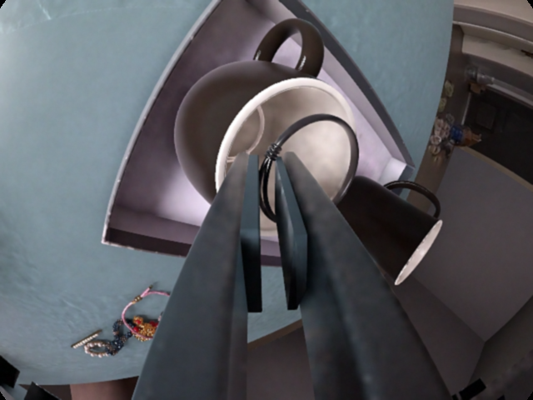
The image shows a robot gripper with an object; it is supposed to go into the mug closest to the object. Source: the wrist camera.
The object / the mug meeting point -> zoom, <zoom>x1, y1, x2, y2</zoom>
<zoom>130, 0, 410, 280</zoom>
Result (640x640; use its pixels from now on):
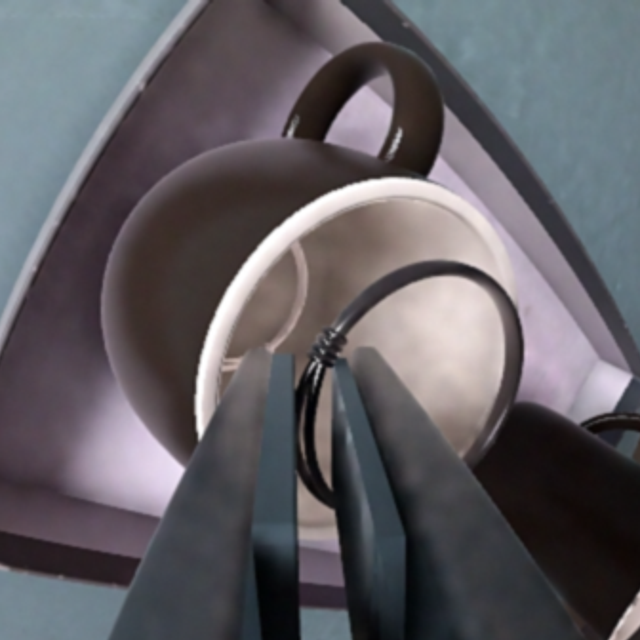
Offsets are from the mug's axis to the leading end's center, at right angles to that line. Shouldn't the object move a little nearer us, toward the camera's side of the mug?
No
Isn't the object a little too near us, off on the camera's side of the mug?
Yes
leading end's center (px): (411, 397)
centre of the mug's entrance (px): (390, 381)
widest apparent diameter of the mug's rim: 354 px
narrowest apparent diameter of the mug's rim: 261 px
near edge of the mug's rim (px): (251, 294)
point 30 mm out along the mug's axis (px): (514, 465)
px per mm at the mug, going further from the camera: 3.9
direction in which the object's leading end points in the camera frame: [-0.48, -0.49, 0.72]
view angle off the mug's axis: 46°
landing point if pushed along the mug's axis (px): (378, 376)
